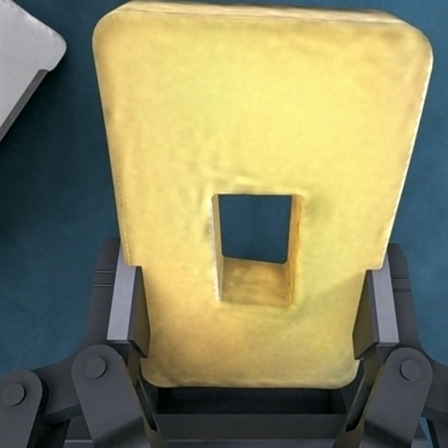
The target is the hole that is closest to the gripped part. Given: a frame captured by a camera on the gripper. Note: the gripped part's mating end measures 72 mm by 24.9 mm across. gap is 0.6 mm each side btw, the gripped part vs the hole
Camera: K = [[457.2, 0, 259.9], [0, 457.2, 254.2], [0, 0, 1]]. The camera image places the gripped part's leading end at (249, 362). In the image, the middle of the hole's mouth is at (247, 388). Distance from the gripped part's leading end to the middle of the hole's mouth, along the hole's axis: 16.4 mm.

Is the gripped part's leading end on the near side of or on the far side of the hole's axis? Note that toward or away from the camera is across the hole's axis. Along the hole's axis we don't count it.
Near side
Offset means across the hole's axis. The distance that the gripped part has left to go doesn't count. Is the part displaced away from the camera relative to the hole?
No
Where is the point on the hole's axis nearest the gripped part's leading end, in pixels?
(249, 355)
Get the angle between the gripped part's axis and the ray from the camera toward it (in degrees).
42
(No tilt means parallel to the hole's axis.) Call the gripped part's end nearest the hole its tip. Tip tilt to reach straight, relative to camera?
9° toward the camera.
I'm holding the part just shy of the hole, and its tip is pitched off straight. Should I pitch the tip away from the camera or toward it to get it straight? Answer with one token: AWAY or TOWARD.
TOWARD
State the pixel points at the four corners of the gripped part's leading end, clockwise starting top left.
(164, 337), (332, 338), (344, 391), (154, 390)
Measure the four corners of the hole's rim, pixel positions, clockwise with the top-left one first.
(157, 366), (333, 367), (348, 414), (146, 414)
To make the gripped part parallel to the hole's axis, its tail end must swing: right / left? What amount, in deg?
0°
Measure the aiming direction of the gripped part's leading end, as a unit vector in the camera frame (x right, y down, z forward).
[-0.04, 0.82, 0.57]
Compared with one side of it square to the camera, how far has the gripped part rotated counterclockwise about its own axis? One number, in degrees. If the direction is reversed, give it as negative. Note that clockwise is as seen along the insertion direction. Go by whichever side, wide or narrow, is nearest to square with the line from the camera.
2
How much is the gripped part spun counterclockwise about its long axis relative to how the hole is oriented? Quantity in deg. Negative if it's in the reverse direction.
-1
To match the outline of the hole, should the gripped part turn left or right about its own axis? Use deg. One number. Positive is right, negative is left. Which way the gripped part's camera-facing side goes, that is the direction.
1
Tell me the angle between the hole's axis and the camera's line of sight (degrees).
48
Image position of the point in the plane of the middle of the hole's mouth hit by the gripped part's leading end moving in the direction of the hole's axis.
(247, 396)
